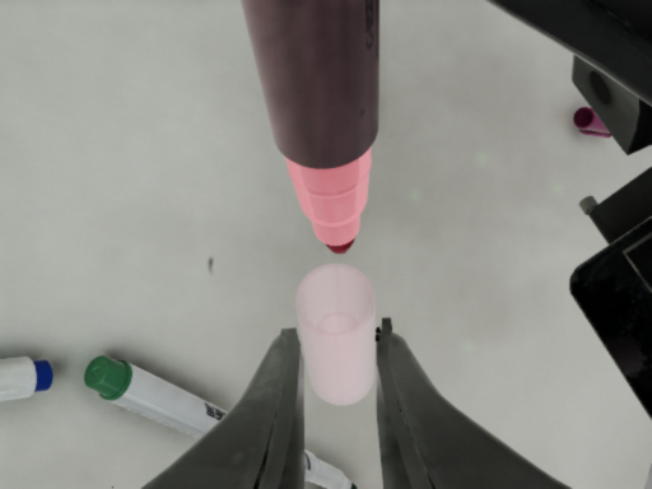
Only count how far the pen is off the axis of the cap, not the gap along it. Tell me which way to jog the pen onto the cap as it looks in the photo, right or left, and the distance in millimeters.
Left, 1 millimeter
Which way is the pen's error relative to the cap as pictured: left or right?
Right
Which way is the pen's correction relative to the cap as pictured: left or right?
Left
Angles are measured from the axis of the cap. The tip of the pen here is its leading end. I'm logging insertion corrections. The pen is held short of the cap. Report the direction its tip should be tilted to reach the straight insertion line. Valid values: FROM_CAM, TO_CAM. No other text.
FROM_CAM
